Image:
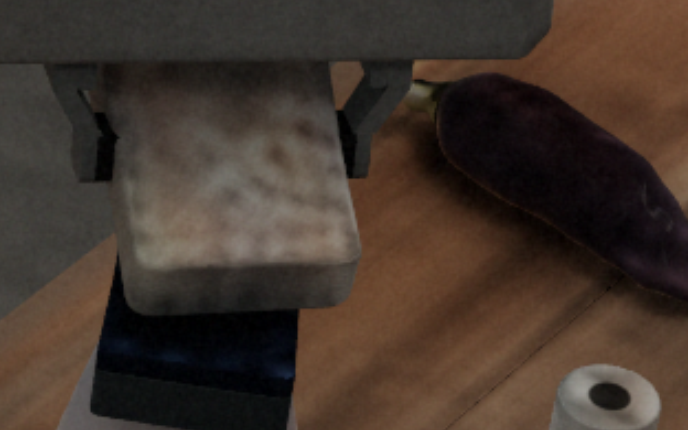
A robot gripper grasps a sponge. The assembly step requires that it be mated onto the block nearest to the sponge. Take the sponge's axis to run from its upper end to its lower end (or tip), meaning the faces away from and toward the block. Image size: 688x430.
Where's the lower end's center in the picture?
(216, 170)
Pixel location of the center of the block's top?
(210, 243)
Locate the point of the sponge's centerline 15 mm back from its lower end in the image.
(222, 140)
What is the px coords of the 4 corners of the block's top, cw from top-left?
(130, 113), (319, 139), (295, 379), (96, 352)
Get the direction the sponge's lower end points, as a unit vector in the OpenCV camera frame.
[-0.17, 0.59, 0.79]
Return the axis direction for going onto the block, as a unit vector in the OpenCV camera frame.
[-0.15, 0.76, 0.63]
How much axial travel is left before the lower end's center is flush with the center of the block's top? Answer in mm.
15.9 mm
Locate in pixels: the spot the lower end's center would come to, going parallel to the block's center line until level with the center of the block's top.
(210, 208)
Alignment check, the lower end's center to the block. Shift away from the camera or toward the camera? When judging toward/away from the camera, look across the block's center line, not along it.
toward
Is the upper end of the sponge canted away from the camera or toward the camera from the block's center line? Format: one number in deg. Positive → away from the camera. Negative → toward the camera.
-14
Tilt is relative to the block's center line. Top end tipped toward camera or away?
toward
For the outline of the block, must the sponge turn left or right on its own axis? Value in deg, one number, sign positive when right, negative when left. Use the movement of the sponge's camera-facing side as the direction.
-14
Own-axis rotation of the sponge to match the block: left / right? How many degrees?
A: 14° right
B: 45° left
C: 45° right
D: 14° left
D
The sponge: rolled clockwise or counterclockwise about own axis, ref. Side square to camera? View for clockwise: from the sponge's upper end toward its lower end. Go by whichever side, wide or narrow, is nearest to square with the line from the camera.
counterclockwise
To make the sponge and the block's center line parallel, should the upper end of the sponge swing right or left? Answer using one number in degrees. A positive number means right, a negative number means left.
-3
